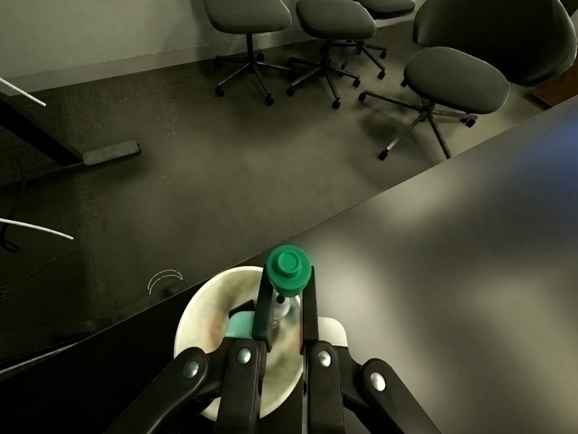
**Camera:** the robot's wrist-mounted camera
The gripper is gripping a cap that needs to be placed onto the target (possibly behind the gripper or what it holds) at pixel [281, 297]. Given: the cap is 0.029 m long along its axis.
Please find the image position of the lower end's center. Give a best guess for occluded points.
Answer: (288, 280)
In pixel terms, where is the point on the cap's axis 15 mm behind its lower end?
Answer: (288, 270)
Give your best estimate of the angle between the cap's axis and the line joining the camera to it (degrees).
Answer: 15
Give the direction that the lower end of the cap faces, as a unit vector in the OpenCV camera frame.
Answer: [-0.01, 0.55, 0.83]
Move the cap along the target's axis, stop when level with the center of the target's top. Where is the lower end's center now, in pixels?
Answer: (285, 286)
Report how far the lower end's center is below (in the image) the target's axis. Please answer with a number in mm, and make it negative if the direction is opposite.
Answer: -6
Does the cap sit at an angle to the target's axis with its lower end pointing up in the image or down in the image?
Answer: down
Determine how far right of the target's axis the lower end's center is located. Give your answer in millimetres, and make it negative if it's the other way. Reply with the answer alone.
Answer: 2
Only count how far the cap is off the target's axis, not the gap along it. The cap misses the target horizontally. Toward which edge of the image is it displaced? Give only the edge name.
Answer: right
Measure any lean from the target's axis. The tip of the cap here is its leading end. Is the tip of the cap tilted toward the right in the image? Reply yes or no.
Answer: yes
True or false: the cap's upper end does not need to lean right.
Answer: false
